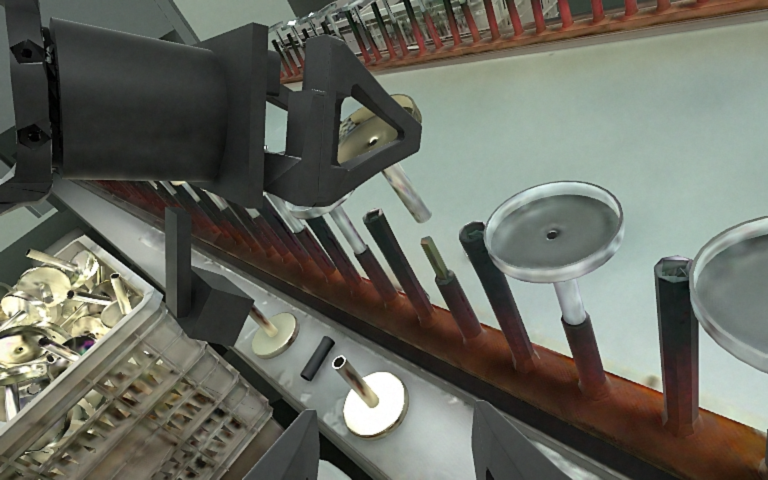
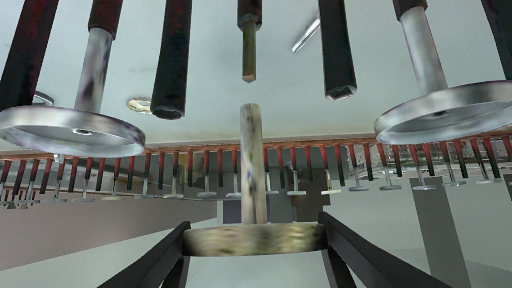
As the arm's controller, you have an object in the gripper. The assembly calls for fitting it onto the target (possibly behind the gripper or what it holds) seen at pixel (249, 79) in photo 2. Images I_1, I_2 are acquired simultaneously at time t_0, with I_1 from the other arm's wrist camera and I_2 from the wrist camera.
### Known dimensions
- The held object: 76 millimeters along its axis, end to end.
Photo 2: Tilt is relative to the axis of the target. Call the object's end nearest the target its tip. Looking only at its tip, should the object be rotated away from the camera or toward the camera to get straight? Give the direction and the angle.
Toward the camera, 7°
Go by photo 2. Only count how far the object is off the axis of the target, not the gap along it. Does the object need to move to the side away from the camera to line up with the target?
No
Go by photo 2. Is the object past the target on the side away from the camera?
Yes
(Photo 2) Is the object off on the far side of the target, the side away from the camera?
Yes
